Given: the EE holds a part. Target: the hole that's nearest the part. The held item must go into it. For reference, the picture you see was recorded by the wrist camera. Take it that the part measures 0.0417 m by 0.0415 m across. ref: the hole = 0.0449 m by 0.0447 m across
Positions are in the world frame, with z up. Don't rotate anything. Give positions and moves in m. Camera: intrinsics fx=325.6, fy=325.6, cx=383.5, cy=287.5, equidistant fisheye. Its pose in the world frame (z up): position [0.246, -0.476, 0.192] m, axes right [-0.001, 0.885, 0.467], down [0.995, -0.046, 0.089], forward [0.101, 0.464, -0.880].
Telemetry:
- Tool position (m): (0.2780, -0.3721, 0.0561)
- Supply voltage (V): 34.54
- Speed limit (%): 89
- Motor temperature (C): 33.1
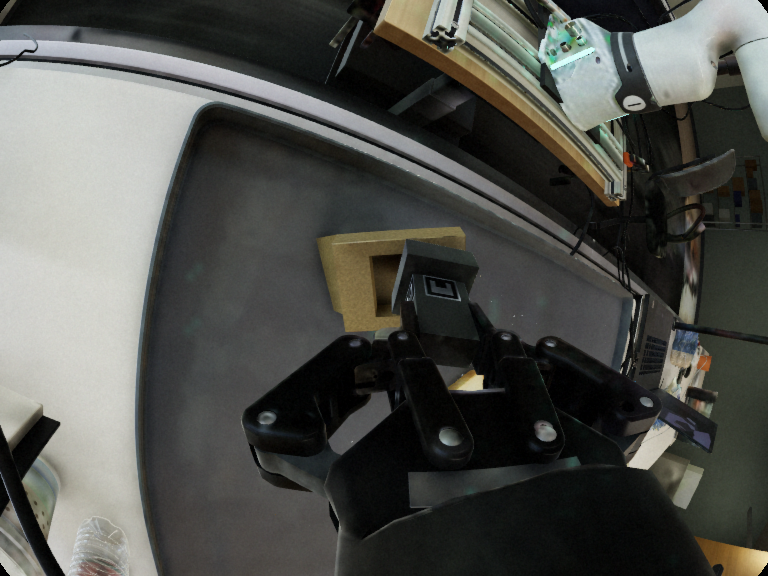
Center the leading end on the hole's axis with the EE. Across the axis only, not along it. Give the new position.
(0.2885, -0.3831, 0.0453)
